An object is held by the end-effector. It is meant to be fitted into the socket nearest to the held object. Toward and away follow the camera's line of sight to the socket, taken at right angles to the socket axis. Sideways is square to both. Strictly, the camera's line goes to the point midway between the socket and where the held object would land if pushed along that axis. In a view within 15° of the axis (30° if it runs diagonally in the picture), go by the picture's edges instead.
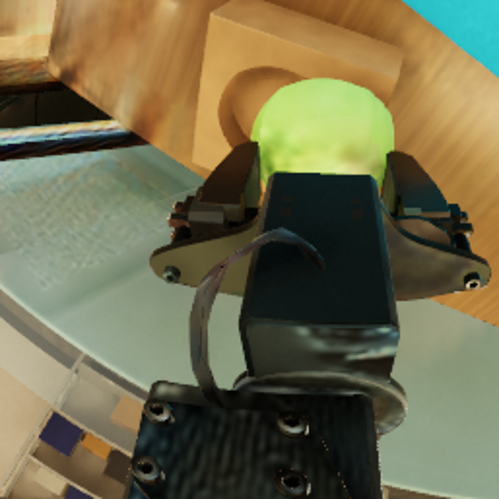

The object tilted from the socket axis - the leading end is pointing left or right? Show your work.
Leading end at [324, 142]
20 mm back along its center line: [323, 171]
If it were straight, that would be at [312, 169]
The difference has a component of 10.9 px right
At about 2.49 px/mm, that's 10.9 / 2.49 = 4.4 mm
Its tail end leans asin(4.4 / 20) = 13° that way, so its leading end points left
Answer: left

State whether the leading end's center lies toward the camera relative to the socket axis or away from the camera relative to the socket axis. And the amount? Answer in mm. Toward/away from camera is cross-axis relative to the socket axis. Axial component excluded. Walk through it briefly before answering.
Leading end at [324, 142], socket at [277, 128]
Gap along the axis ≈ 15.1 mm
Pushed straight in, it lands at [332, 125]
Its miss has a component of 29.1 px toward the camera
Scale that way ≈ 1.7 px/mm
Offset = 29.1 / 1.7 = 17.1 mm
Answer: toward, 17.1 mm
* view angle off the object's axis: 34°
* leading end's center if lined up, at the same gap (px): [266, 145]
